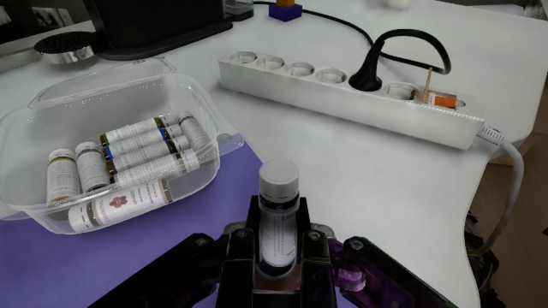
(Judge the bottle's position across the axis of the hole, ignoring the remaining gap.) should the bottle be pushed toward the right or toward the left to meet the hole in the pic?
toward the left

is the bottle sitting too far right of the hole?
yes

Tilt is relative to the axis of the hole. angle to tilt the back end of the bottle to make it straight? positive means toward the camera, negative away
+7°

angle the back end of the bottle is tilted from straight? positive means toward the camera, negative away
-7°
